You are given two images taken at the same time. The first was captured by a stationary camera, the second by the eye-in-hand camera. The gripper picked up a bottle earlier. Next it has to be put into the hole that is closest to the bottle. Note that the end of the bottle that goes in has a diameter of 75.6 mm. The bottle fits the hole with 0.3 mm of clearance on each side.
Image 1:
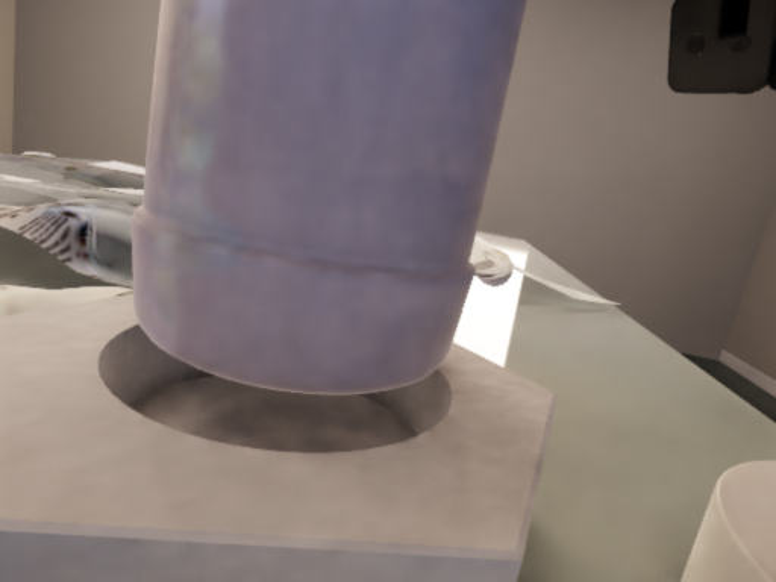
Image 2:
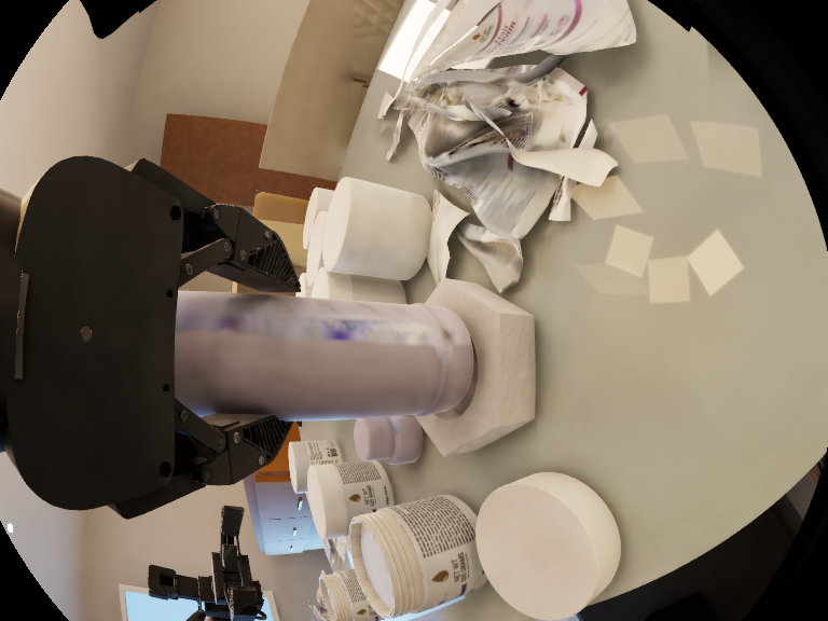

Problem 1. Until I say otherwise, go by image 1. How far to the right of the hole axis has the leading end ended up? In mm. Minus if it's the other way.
1

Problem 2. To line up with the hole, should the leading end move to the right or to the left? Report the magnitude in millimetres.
left, 1 mm

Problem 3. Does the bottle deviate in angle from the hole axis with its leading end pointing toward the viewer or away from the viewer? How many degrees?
0°

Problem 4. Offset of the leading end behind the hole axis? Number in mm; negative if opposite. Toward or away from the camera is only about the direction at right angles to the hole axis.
9

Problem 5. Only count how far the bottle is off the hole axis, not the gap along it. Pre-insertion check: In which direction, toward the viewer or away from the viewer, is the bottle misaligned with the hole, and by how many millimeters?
Away from the viewer, 9 mm
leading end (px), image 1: (297, 336)
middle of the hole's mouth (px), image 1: (288, 361)
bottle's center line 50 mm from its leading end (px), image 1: (331, 125)
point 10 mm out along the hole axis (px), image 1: (294, 319)
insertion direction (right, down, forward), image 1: [-0.18, 0.96, 0.22]
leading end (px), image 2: (444, 359)
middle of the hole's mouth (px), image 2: (443, 368)
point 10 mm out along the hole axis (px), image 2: (432, 368)
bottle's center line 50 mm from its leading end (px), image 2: (379, 360)
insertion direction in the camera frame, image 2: [0.87, 0.07, 0.49]
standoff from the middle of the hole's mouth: 3 mm
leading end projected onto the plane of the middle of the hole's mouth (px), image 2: (447, 359)
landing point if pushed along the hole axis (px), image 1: (296, 348)
